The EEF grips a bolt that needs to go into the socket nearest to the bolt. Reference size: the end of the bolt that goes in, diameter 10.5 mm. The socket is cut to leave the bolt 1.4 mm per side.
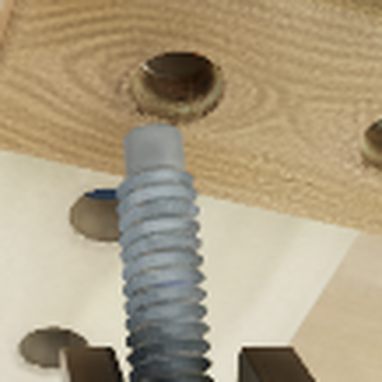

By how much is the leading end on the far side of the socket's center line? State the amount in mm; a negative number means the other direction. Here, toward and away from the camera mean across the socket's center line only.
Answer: 0.3
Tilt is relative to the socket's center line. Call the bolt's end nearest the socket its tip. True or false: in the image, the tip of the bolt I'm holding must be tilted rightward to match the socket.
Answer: True
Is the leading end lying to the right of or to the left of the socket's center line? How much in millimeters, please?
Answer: 3.7 mm left
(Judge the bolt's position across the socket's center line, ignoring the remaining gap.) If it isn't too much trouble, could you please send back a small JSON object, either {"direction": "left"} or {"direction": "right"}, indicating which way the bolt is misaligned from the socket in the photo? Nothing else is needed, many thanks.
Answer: {"direction": "left"}
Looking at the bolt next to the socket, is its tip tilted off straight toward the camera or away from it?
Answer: Its tip is tilted off toward the camera.
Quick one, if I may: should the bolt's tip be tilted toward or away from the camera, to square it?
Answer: Away
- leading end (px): (152, 135)
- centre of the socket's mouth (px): (176, 88)
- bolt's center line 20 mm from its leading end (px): (162, 267)
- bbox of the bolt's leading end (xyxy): [122, 121, 182, 147]
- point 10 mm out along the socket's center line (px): (179, 136)
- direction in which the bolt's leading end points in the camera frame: [-0.01, -0.94, 0.35]
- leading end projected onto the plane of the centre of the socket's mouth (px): (151, 91)
